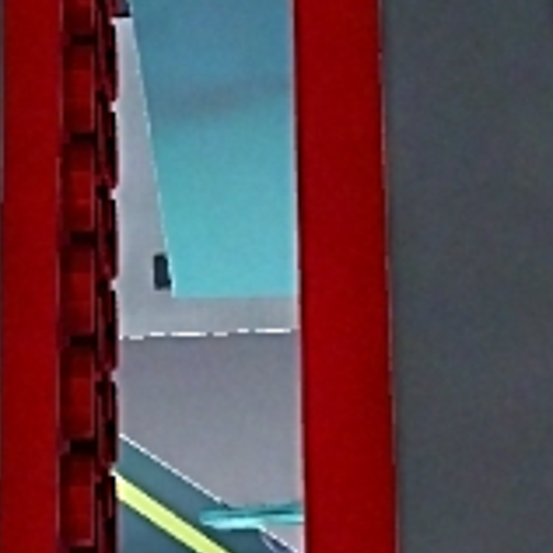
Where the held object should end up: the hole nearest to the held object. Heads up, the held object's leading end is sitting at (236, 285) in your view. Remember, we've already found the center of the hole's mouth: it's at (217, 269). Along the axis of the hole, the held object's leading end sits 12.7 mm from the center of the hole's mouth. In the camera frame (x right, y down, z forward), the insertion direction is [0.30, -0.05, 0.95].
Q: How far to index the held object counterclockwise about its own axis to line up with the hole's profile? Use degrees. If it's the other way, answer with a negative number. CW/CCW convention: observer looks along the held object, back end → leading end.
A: 0
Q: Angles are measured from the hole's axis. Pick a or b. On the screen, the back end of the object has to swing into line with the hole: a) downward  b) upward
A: a
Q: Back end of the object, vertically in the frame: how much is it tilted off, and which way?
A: 14°, up
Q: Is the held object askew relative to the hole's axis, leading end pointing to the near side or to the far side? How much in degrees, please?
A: 19° to the far side
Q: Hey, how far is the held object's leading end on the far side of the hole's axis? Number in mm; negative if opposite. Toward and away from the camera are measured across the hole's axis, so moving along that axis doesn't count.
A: -4.4
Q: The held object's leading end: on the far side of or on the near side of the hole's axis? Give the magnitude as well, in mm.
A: 4.4 mm to the near side
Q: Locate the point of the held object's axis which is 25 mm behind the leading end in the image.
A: (227, 176)
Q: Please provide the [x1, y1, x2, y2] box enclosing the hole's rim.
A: [152, 247, 282, 290]
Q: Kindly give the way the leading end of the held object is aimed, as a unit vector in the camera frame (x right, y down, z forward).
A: [0.07, 0.28, 0.96]
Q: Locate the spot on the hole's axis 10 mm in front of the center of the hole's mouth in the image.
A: (177, 282)
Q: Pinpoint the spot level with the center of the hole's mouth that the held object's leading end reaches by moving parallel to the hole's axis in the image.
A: (283, 268)
